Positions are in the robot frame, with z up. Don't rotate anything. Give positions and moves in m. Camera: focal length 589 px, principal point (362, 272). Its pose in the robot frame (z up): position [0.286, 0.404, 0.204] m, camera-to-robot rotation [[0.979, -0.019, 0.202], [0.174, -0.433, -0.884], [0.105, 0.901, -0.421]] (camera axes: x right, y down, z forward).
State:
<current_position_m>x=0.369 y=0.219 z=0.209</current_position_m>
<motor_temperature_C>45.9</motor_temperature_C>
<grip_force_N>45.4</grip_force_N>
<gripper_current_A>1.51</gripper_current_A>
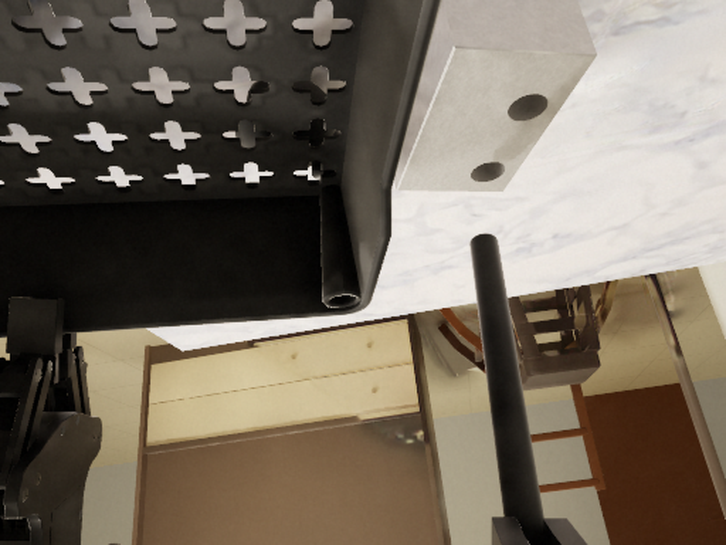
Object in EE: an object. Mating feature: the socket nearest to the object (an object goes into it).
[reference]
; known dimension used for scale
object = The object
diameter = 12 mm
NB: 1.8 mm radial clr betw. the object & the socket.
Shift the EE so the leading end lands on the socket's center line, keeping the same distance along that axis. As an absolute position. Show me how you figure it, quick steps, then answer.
Now at x=0.369 y=0.219 z=0.209
Move by x=0.009 y=0.001 z=0.000
x: 0.369 + 0.009 = 0.378
y: 0.219 + 0.001 = 0.220
z: 0.209 + 0.000 = 0.209
=> x=0.378 y=0.220 z=0.209
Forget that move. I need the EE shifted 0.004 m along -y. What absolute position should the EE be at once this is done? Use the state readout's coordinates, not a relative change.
x=0.369 y=0.215 z=0.209
